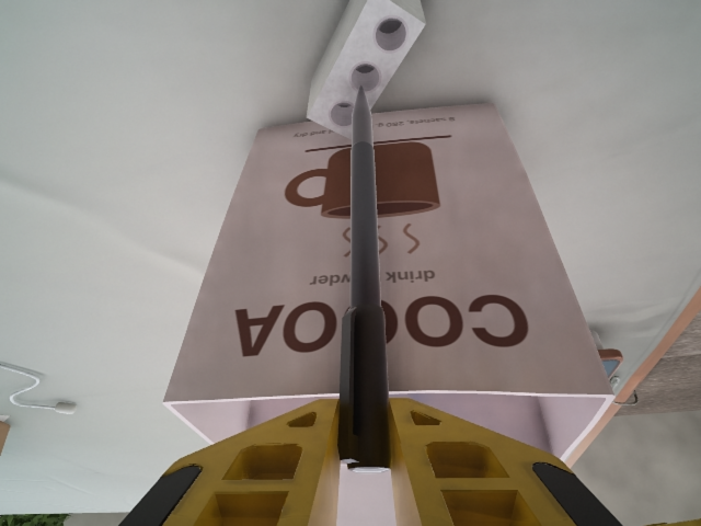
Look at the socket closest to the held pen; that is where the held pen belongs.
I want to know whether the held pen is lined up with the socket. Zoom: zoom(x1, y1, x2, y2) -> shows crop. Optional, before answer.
zoom(300, 30, 410, 140)
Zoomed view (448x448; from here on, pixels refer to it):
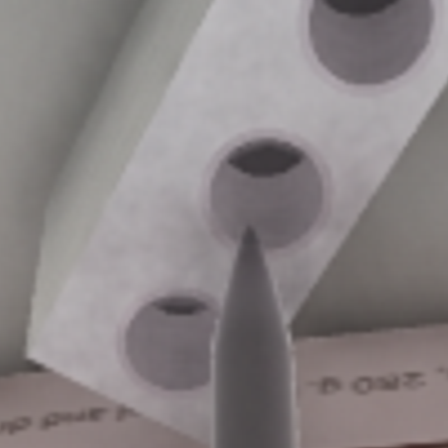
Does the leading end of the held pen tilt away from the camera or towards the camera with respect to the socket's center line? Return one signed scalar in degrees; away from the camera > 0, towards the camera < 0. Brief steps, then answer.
Leading end at (249, 228)
30 mm back along its center line: (252, 408)
If it were straight, that would be at (250, 387)
The difference has a component of 22.4 px away from the camera
At about 9.32 px/mm, that's 22.4 / 9.32 = 2.4 mm
Its back end leans asin(2.4 / 30) = 5° that way, so its leading end points towards the camera
Answer: -5
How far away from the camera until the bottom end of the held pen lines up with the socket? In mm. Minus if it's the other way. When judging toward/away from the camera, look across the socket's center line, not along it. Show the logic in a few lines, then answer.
Leading end at (249, 228), socket at (266, 196)
Gap along the axis ≈ 0.0 mm
Pushed straight in, it lands at (249, 227)
Its miss has a component of 31.3 px away from the camera
Scale that way ≈ 9.28 px/mm
Offset = 31.3 / 9.28 = 3.4 mm
Answer: -3.4
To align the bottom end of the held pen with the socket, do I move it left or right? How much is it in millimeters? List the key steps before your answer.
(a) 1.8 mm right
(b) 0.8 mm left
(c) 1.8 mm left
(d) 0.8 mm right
Leading end at (249, 228), socket at (266, 196)
Gap along the axis ≈ 0.0 mm
Pushed straight in, it lands at (249, 227)
Its miss has a component of 17.6 px left
Scale that way ≈ 9.56 px/mm
Offset = 17.6 / 9.56 = 1.8 mm
Answer: a
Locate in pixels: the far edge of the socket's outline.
(267, 250)
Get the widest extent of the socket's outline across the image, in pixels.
115 px
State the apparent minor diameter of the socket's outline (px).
111 px
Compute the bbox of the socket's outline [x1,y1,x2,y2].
[209, 138, 323, 250]
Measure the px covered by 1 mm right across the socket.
9.6
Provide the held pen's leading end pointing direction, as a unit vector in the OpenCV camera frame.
[0.01, -0.83, 0.56]
